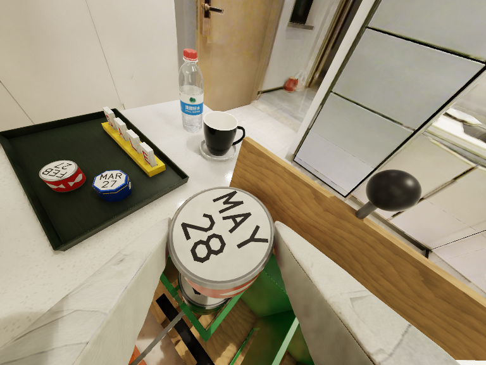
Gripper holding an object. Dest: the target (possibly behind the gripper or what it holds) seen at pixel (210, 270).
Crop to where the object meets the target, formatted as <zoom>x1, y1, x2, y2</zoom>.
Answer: <zoom>130, 180, 280, 330</zoom>
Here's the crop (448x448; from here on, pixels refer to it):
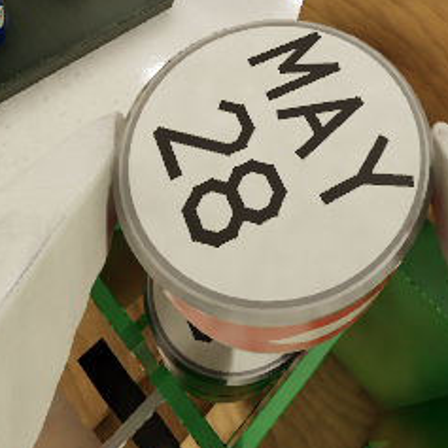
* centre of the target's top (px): (241, 268)
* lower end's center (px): (280, 210)
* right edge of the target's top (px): (332, 273)
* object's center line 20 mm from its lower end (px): (279, 175)
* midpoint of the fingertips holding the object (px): (280, 142)
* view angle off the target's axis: 14 degrees

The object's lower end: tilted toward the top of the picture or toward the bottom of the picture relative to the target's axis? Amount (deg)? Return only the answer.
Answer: 1 degree up

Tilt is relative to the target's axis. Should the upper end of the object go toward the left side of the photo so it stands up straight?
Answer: No

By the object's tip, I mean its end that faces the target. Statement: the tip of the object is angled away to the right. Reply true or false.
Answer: true

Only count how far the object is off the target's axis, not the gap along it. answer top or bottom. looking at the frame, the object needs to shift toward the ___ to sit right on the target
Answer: bottom
